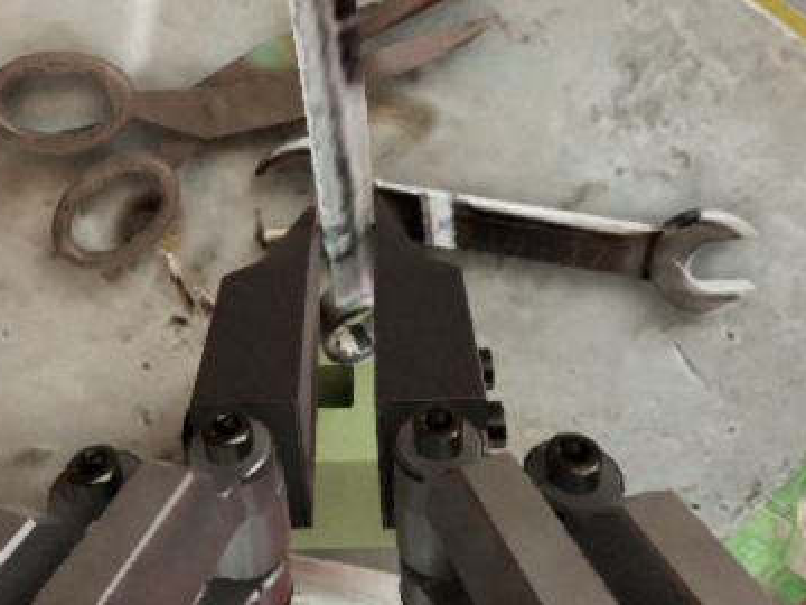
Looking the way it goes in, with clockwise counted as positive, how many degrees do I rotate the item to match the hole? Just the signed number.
+25
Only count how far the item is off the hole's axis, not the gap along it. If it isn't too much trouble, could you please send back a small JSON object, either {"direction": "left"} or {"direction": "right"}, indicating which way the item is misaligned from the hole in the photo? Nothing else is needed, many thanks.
{"direction": "right"}
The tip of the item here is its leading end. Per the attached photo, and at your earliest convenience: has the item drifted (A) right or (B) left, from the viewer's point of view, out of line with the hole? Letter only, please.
A
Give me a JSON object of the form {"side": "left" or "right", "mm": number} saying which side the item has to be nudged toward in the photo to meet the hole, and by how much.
{"side": "left", "mm": 13}
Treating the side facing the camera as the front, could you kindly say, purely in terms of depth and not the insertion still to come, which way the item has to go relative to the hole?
Toward the back
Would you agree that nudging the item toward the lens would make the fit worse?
Yes
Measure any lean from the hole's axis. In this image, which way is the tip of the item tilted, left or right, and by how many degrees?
Right, 2 degrees
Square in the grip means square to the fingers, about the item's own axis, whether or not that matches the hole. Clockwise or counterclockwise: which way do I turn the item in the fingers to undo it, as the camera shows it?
clockwise
